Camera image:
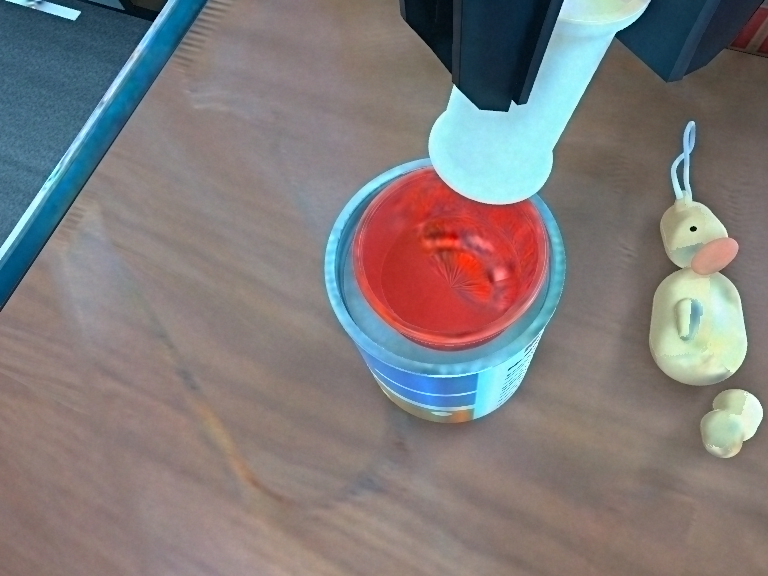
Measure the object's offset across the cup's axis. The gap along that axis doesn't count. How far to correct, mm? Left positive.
9 mm
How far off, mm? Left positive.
-9 mm
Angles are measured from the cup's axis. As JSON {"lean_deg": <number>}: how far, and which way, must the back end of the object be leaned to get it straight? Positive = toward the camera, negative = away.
{"lean_deg": 5.2}
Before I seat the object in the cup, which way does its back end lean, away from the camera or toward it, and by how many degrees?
Away from the camera, by 5.2 degrees.
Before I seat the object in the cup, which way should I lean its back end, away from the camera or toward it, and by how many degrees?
Toward the camera, by 5.2 degrees.
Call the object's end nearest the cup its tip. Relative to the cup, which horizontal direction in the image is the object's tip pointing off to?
Left
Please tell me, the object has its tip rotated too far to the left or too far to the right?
Too far to the left.
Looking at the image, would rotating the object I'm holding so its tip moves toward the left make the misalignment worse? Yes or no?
Yes
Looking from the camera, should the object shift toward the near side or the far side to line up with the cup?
Near side
